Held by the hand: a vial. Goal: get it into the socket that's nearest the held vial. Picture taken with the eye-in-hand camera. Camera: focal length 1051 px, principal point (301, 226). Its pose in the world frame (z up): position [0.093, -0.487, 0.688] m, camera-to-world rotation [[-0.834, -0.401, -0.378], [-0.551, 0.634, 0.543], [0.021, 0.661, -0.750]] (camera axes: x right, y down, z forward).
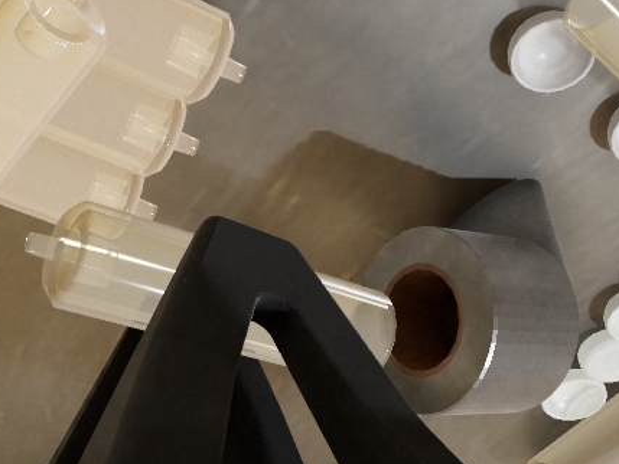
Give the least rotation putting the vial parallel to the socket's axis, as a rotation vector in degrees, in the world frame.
[0, -15, -1]
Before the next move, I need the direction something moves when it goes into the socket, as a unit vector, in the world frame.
[-0.91, 0.00, -0.41]
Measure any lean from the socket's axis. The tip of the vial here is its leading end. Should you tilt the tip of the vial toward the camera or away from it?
away
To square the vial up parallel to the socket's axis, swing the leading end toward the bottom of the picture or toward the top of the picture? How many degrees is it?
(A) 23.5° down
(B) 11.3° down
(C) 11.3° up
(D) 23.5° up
C
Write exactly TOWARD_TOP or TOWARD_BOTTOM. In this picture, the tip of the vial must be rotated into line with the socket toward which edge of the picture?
TOWARD_TOP
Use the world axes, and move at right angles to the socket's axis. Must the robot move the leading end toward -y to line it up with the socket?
yes
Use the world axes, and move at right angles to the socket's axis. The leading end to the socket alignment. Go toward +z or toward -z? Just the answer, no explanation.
+z
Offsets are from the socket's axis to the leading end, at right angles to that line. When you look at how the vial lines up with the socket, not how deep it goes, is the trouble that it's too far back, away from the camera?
Yes
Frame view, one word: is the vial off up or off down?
down
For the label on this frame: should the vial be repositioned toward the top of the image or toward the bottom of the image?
Top
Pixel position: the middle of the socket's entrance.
(419, 320)
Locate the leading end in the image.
(368, 337)
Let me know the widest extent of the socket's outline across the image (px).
102
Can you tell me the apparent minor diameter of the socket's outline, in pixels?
75
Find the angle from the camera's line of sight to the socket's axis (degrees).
42.4
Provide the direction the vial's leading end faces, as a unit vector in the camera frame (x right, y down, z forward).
[0.83, 0.28, 0.49]
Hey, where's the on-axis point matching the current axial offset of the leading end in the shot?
(404, 319)
